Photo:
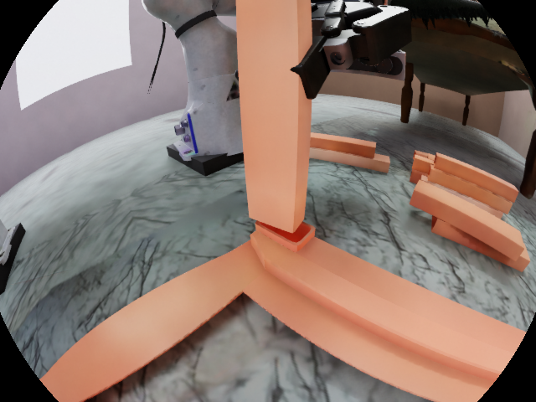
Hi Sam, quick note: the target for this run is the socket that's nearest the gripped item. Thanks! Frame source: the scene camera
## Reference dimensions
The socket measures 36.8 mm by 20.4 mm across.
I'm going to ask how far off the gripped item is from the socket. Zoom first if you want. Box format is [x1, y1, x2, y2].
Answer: [140, 60, 400, 320]
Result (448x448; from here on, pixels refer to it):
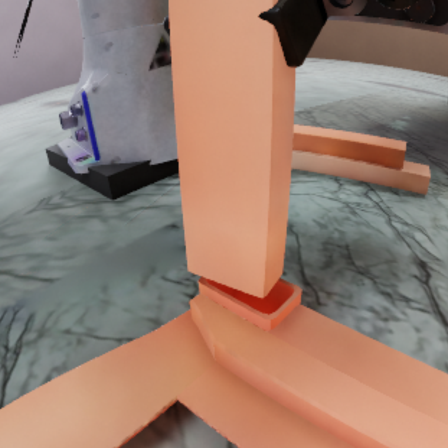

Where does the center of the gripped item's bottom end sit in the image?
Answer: [235, 271]

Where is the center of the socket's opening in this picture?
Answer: [249, 285]

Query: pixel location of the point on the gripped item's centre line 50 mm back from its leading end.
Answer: [234, 154]

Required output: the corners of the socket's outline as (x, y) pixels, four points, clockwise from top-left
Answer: [201, 280], [231, 258], [298, 289], [270, 317]

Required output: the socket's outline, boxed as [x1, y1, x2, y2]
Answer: [201, 258, 298, 317]

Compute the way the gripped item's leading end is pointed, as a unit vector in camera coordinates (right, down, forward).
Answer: [0.02, 0.84, 0.54]

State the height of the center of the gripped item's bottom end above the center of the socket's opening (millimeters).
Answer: 6.9 mm

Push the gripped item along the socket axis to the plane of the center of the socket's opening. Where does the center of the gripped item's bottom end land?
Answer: [235, 283]

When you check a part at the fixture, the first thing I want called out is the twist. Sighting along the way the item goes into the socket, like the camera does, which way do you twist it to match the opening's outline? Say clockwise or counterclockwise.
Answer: clockwise

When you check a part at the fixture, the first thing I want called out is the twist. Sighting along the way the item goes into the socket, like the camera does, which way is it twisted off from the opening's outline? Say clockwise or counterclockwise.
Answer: counterclockwise

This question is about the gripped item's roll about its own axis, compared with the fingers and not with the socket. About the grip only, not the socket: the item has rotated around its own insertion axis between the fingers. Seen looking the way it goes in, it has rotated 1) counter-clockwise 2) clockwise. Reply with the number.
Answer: 1

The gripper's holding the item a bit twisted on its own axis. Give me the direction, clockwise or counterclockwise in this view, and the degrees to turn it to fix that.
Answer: Clockwise, 8°

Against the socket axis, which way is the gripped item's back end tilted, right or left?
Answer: Right

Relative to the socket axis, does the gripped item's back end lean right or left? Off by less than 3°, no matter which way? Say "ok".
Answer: ok

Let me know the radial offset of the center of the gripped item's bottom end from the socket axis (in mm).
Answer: 5.8 mm

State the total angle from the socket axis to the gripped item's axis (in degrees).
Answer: 2°
